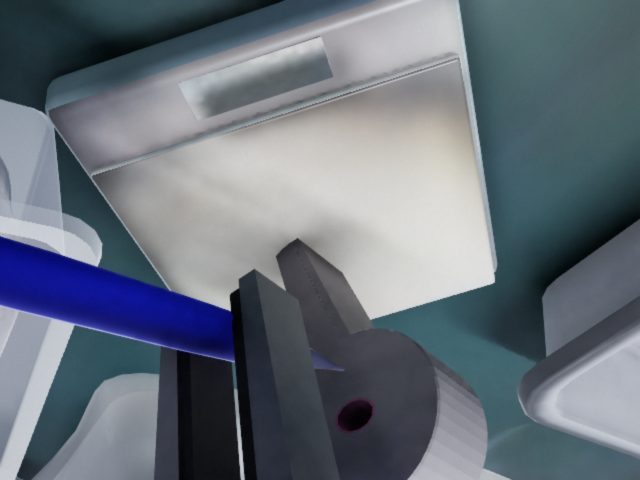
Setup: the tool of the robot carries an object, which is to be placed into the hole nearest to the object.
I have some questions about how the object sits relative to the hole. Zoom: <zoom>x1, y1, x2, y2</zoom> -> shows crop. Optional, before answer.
<zoom>250, 300, 420, 470</zoom>
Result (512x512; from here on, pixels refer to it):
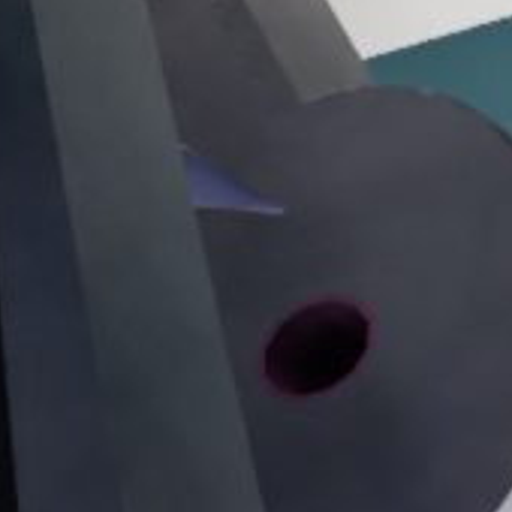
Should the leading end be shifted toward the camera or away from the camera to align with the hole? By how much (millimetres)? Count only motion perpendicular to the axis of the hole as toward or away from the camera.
Away, 0.3 mm
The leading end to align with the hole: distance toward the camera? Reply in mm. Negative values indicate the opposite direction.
-0.3
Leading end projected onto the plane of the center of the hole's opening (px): (366, 263)
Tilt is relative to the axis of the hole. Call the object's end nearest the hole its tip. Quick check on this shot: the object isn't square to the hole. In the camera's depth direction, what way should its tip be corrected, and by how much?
Toward the camera, 11°
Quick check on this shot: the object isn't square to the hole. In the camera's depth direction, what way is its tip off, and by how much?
Away from the camera, 11°
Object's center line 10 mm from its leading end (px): (214, 190)
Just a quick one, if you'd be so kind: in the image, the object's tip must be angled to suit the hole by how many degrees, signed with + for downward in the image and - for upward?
+9°
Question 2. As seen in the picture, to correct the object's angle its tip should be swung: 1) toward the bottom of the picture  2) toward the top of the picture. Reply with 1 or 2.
1
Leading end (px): (282, 210)
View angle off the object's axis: 32°
